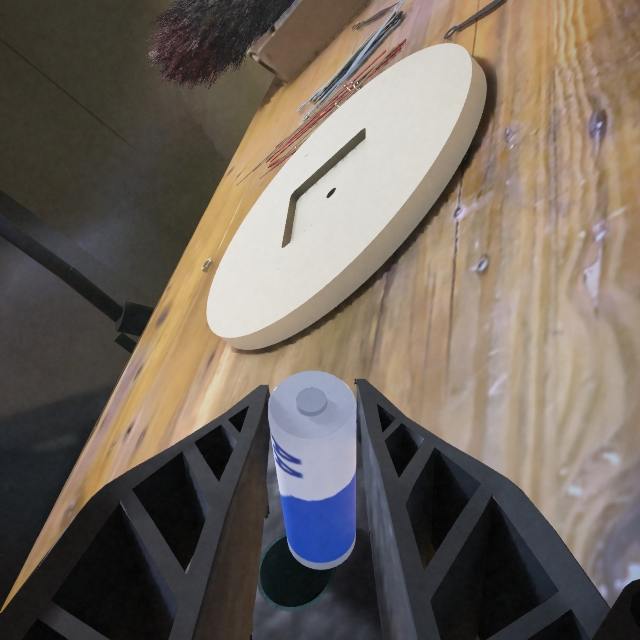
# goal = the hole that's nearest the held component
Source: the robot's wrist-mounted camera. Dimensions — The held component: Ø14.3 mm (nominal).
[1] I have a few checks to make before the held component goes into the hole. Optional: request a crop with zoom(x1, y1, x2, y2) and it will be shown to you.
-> zoom(110, 300, 450, 640)
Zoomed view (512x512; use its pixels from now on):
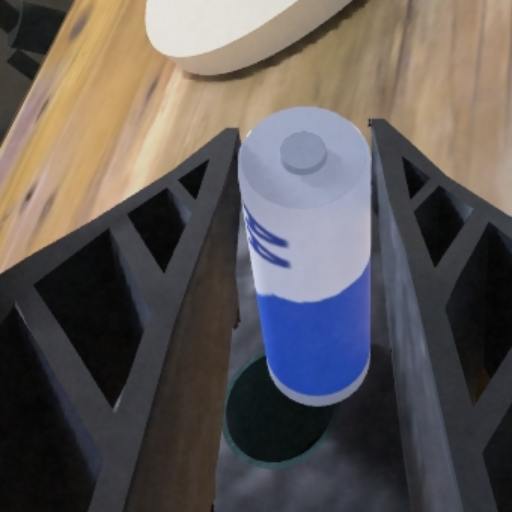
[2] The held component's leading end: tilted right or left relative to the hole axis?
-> Left
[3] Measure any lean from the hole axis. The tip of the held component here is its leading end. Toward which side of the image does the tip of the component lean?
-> Left
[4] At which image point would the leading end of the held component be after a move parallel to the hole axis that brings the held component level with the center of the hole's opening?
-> x=323, y=365
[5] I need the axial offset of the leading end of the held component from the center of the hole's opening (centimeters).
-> 0.2
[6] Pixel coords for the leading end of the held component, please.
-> x=318, y=358
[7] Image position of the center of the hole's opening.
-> x=279, y=404
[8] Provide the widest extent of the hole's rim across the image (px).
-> 118
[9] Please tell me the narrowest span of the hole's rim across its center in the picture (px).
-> 101
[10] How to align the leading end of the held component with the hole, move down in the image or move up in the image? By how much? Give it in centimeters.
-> 0.5 cm down
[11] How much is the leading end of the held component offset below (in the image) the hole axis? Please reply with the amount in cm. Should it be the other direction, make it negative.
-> -0.5
